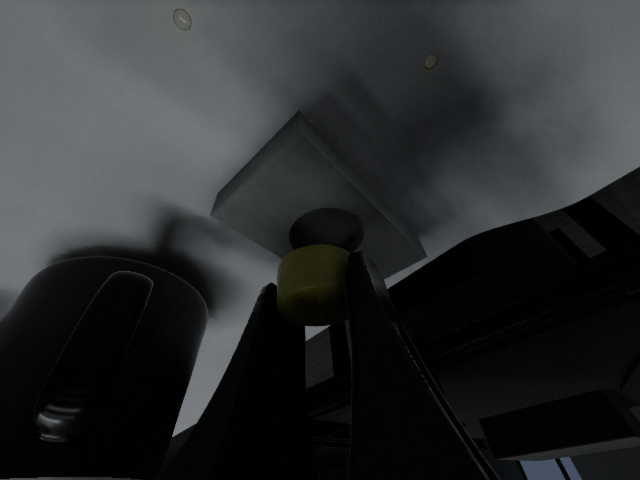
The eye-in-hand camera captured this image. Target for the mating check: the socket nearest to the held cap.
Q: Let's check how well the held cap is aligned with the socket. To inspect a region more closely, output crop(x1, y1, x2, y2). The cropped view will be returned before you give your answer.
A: crop(210, 150, 420, 360)
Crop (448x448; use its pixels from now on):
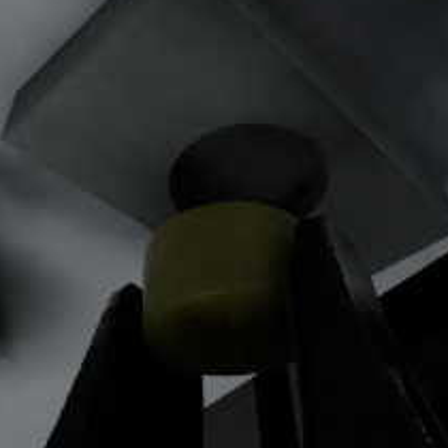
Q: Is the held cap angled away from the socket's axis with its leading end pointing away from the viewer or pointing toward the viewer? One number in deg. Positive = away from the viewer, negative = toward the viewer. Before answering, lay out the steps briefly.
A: If it were straight, the held cap would be seen about 52° from end-on
It's seen about 53° from end-on
Its rear end leans 53 - 52 = 1° away from the viewer, so its leading end points toward the viewer
Final answer: -1
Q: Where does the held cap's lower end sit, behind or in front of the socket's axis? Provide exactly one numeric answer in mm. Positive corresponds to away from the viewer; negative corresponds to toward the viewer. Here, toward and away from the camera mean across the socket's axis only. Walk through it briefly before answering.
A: Leading end at (229, 257), socket at (248, 186)
Gap along the axis ≈ 21.1 mm
Pushed straight in, it lands at (223, 178)
Its miss has a component of 10.5 px toward the viewer
Scale that way ≈ 3.38 px/mm
Offset = 10.5 / 3.38 = 3.1 mm
Final answer: -3.1
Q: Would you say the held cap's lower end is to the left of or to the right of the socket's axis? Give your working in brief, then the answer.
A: Leading end at (229, 257), socket at (248, 186)
Gap along the axis ≈ 21.1 mm
Pushed straight in, it lands at (223, 178)
Its miss has a component of 24.5 px to the left
Scale that way ≈ 4.73 px/mm
Offset = 24.5 / 4.73 = 5.2 mm
Final answer: Left
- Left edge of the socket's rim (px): (168, 194)
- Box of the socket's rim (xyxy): [168, 122, 328, 238]
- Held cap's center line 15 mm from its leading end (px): (234, 330)
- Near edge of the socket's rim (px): (244, 123)
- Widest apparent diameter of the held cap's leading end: 170 px
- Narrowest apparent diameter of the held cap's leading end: 103 px
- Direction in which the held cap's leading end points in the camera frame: [-0.06, -0.73, 0.68]
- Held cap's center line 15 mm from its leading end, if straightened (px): (234, 329)
